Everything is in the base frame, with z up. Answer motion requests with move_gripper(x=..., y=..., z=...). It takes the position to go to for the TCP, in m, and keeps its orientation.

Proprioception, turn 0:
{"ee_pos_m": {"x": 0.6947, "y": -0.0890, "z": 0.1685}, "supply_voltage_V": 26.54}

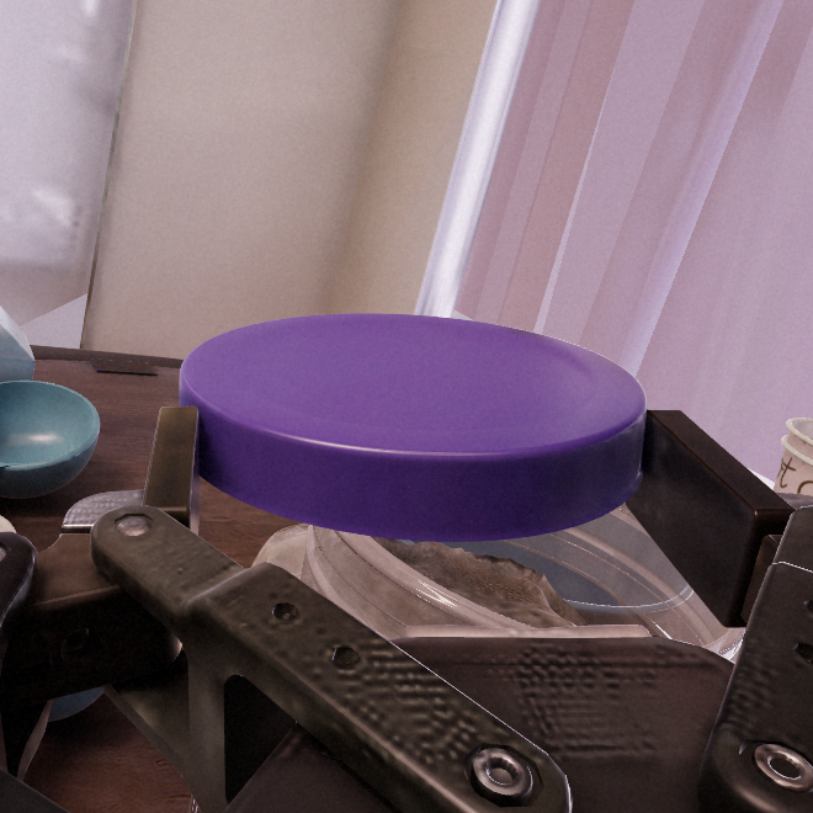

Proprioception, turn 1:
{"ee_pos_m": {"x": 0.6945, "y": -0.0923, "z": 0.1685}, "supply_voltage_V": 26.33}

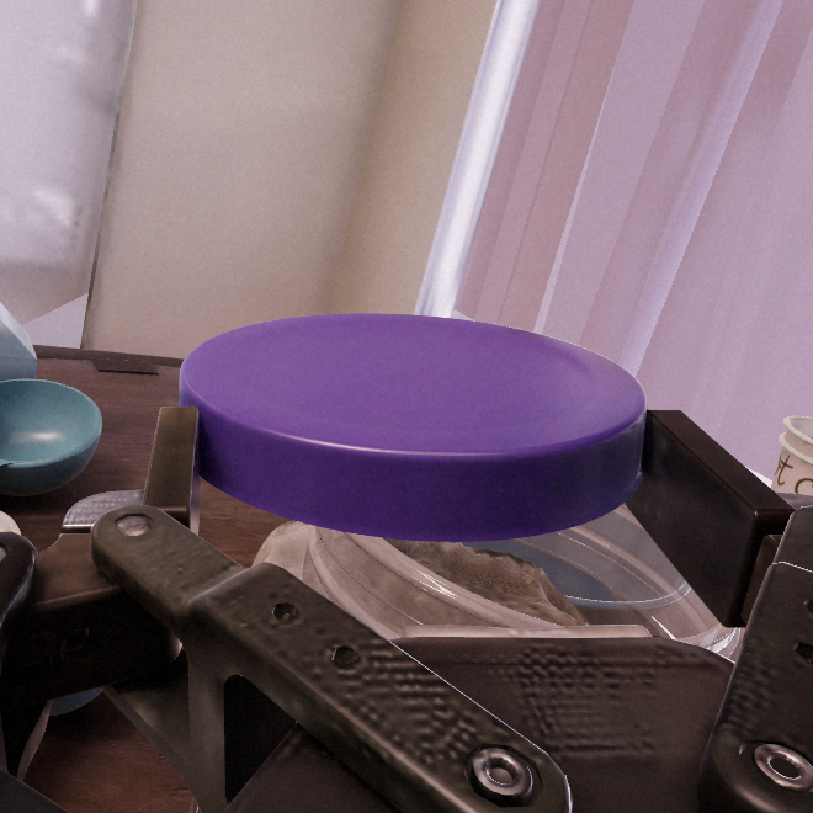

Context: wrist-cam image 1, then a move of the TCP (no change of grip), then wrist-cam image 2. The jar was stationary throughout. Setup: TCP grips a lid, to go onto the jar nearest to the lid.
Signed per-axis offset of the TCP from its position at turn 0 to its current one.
{"x": -0.0002, "y": -0.0033, "z": 0.0000}

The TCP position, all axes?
{"x": 0.6945, "y": -0.0923, "z": 0.1685}

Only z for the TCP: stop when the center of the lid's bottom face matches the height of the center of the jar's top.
move_gripper(x=0.6945, y=-0.0923, z=0.1574)

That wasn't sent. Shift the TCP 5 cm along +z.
move_gripper(x=0.6945, y=-0.0923, z=0.2185)
